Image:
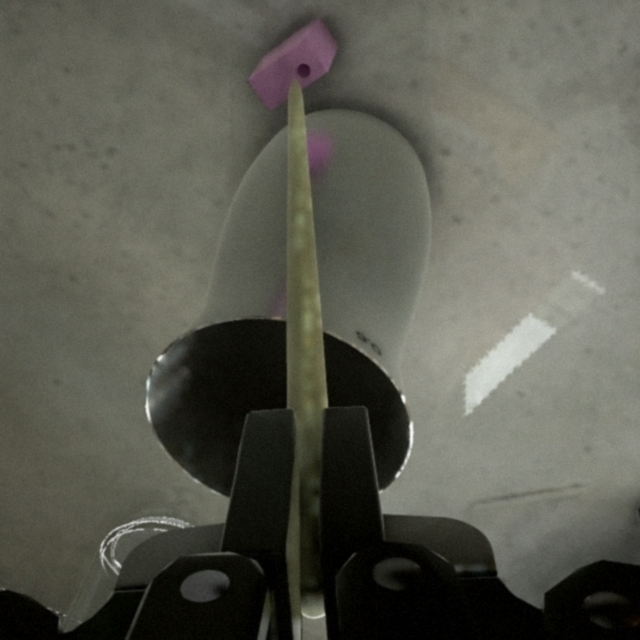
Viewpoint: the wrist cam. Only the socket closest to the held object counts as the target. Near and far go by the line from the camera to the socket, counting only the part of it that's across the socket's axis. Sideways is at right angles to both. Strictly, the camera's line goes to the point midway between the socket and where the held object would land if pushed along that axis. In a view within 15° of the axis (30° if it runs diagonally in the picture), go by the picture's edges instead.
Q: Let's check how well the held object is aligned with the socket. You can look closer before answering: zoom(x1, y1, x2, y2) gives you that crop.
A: zoom(240, 50, 340, 150)
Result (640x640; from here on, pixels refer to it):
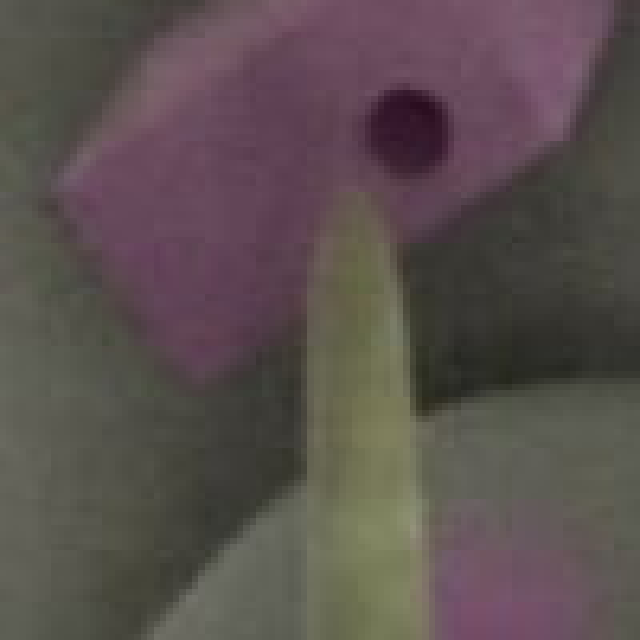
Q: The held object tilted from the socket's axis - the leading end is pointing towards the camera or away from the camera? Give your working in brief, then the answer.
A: Leading end at (351, 205)
50 mm back along its center line: (364, 509)
If it were straight, that would be at (182, 532)
The difference has a component of 101.1 px towards the camera
At about 18.08 px/mm, that's 101.1 / 18.08 = 5.6 mm
Its rear end leans asin(5.6 / 50) = 6° that way, so its leading end points away from the camera
Final answer: away
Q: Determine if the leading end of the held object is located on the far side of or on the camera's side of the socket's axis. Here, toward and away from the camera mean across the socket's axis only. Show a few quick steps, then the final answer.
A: Leading end at (351, 205), socket at (407, 132)
Gap along the axis ≈ 6.1 mm
Pushed straight in, it lands at (369, 171)
Its miss has a component of 52.7 px away from the camera
Scale that way ≈ 16.06 px/mm
Offset = 52.7 / 16.06 = 3.3 mm
Final answer: far side
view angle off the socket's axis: 20°
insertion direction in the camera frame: [0.15, -0.59, 0.79]
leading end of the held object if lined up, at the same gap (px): (390, 166)
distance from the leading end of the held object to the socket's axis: 3.4 mm
